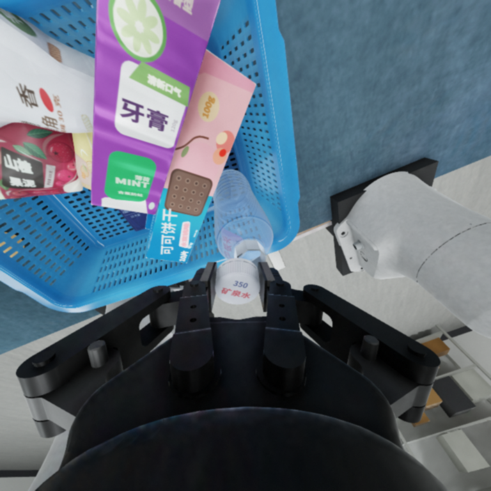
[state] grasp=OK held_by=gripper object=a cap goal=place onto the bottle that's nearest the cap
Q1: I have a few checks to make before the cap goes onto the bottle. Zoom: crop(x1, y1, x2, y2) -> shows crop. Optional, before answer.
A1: crop(170, 210, 280, 320)
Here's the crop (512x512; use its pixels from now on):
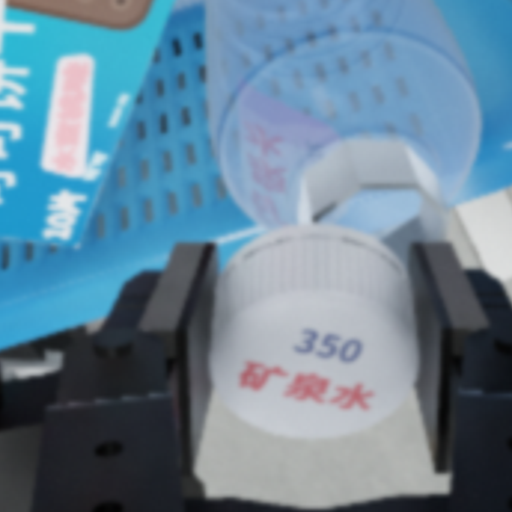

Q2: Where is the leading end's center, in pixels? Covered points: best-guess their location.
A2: [313, 298]

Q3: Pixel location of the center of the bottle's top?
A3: [379, 239]

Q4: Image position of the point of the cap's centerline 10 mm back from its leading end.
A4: [314, 341]

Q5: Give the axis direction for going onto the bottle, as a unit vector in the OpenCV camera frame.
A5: [-0.17, -0.59, 0.79]

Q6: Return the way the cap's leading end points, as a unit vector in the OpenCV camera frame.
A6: [-0.04, -0.57, 0.82]

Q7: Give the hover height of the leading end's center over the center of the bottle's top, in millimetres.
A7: 13.1

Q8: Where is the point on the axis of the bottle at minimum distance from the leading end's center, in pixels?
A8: [393, 289]

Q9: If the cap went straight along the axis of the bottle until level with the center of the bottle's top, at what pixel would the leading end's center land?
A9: [304, 247]

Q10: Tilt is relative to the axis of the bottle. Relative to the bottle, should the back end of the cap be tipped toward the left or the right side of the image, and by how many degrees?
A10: Toward the right side, 7 degrees

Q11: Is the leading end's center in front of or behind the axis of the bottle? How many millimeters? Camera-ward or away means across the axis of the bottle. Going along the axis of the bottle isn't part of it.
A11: 2.4 mm in front

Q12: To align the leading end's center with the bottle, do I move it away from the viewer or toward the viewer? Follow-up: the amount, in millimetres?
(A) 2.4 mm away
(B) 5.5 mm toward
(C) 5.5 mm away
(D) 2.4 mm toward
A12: A

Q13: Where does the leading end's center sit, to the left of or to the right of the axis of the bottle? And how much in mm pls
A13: 13.5 mm left

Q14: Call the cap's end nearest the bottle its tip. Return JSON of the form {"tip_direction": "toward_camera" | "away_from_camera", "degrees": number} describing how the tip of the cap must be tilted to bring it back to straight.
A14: {"tip_direction": "toward_camera", "degrees": 3}

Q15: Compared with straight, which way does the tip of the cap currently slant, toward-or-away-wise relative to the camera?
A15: Away from the camera
